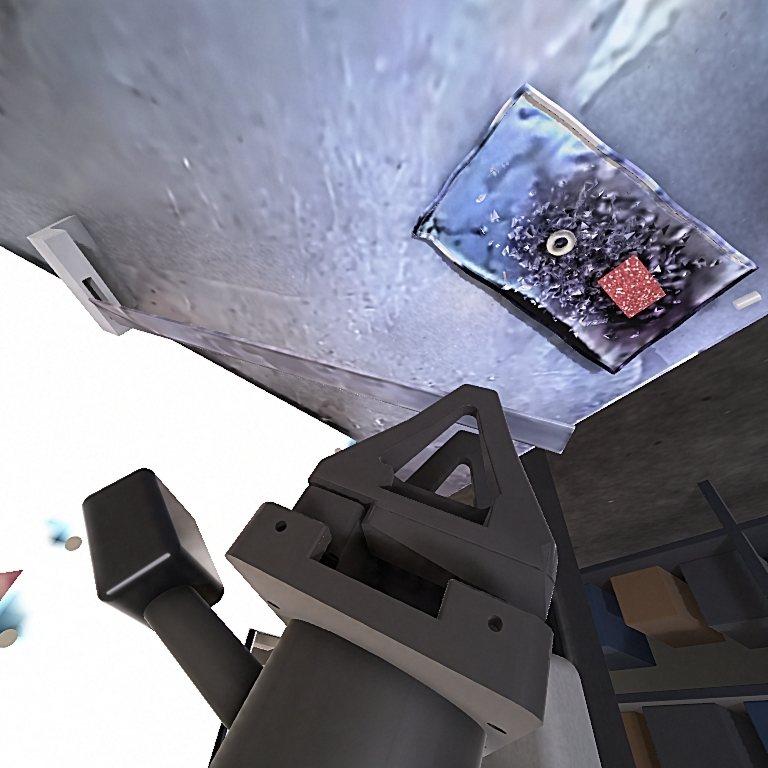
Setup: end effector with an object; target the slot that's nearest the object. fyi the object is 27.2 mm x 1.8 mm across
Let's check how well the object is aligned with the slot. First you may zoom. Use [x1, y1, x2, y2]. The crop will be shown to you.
[70, 250, 220, 400]
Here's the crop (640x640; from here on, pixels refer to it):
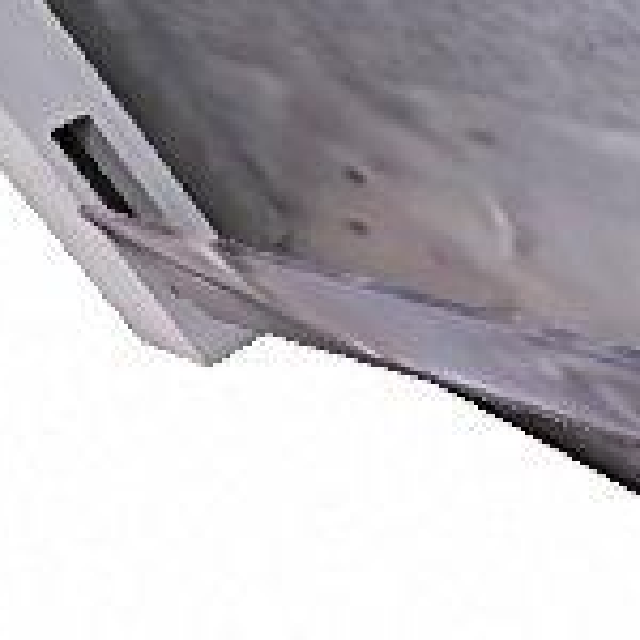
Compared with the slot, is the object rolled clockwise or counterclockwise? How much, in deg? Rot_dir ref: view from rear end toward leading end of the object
counterclockwise, 16°
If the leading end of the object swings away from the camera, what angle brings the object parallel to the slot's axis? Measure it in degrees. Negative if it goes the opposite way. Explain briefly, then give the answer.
Leading end at (149, 263)
50 mm back along its center line: (354, 320)
If it were straight, that would be at (300, 314)
The difference has a component of 55.6 px farther from the camera
At about 7.14 px/mm, that's 55.6 / 7.14 = 7.8 mm
Its rear end leans asin(7.8 / 50) = 9° that way, so its leading end points closer to the camera
Final answer: 9
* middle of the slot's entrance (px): (134, 209)
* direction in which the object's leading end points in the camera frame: [-0.90, -0.24, 0.37]
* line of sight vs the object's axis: 31°
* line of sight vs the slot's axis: 21°
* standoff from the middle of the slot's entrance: 10.2 mm
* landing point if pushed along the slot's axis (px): (122, 254)
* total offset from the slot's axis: 7.8 mm
